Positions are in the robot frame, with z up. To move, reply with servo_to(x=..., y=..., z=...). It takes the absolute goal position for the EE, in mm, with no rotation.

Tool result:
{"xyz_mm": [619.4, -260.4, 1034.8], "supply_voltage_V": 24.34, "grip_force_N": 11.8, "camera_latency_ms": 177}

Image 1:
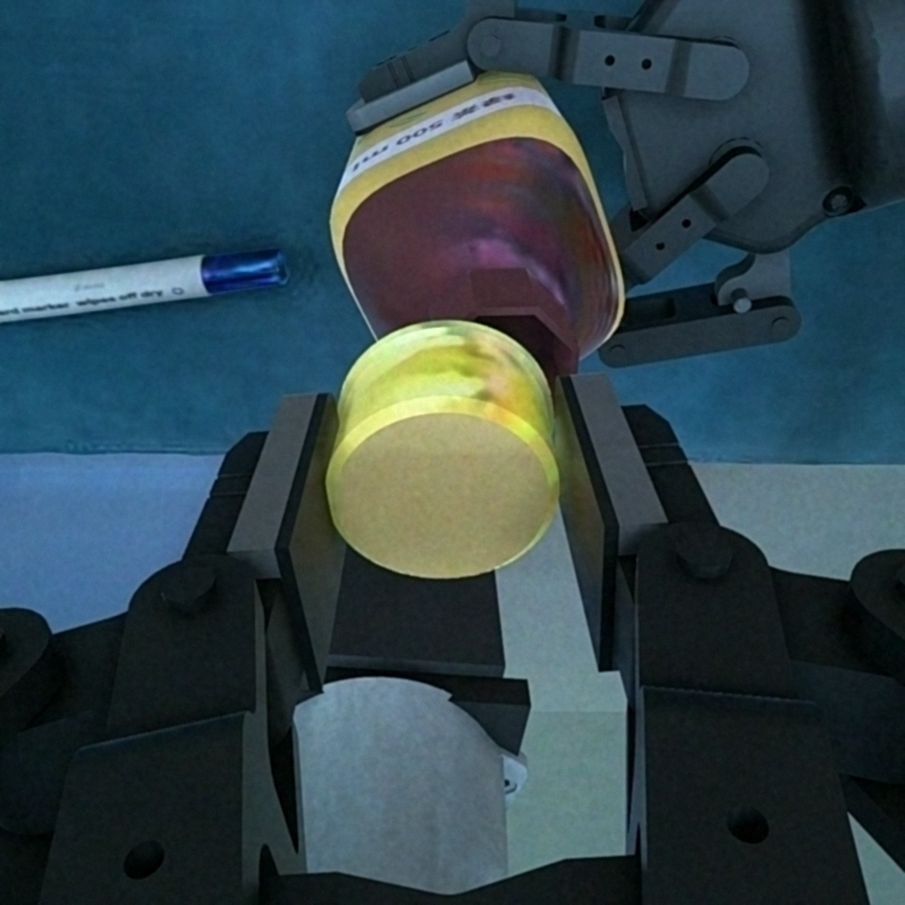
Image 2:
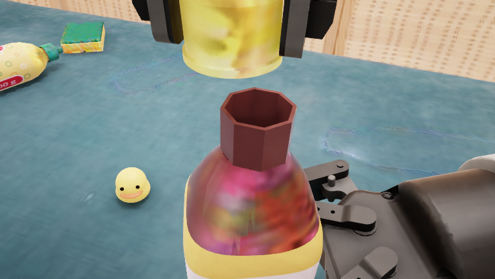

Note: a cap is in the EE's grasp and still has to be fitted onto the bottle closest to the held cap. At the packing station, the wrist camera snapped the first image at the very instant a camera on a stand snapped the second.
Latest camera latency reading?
177 ms

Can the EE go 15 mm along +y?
servo_to(x=619.4, y=-245.4, z=1034.8)

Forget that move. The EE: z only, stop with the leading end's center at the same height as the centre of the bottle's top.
servo_to(x=619.4, y=-260.4, z=1018.3)
